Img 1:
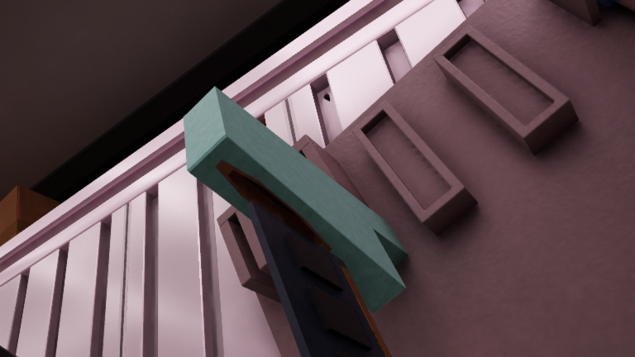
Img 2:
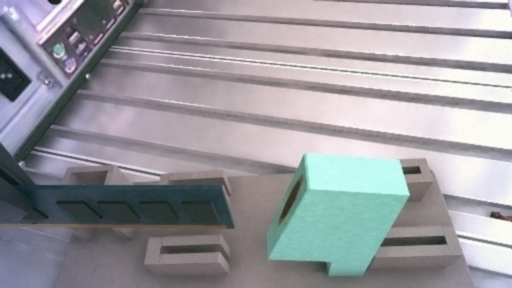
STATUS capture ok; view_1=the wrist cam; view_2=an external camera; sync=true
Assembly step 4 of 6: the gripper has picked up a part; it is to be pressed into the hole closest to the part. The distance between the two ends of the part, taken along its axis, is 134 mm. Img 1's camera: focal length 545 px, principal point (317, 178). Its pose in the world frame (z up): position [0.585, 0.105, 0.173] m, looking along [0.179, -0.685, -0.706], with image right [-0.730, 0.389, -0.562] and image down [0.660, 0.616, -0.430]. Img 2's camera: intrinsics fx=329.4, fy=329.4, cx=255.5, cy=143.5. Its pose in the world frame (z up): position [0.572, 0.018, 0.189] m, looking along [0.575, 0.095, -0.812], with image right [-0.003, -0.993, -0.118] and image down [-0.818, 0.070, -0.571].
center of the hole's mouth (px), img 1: (278, 210)
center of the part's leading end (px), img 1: (299, 235)
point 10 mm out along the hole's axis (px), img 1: (285, 235)
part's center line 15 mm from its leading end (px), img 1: (325, 294)
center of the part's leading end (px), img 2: (229, 209)
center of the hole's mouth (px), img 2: (289, 203)
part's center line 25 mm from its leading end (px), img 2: (152, 209)
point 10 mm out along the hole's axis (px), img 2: (260, 201)
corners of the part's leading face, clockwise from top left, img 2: (222, 184), (235, 224), (235, 228), (221, 189)
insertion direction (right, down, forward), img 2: [0.99, 0.08, 0.11]
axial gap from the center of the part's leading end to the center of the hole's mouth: 20.4 mm
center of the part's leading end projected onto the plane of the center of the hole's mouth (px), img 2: (293, 212)
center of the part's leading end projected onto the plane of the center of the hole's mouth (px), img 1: (280, 184)
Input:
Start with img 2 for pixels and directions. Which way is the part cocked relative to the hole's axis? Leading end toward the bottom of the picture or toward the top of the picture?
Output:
up
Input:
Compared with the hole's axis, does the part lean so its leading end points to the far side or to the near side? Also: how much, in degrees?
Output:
12° to the near side
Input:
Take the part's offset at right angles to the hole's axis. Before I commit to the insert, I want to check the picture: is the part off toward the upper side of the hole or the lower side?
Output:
It's off toward the lower side in the picture.
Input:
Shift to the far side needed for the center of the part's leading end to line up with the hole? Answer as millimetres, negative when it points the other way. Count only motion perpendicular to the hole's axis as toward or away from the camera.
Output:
6.6
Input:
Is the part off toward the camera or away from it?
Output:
toward
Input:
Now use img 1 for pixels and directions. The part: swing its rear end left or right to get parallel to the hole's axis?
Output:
left
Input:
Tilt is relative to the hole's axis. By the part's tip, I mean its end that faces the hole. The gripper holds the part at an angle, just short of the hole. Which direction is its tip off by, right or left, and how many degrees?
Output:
Left, 4 degrees
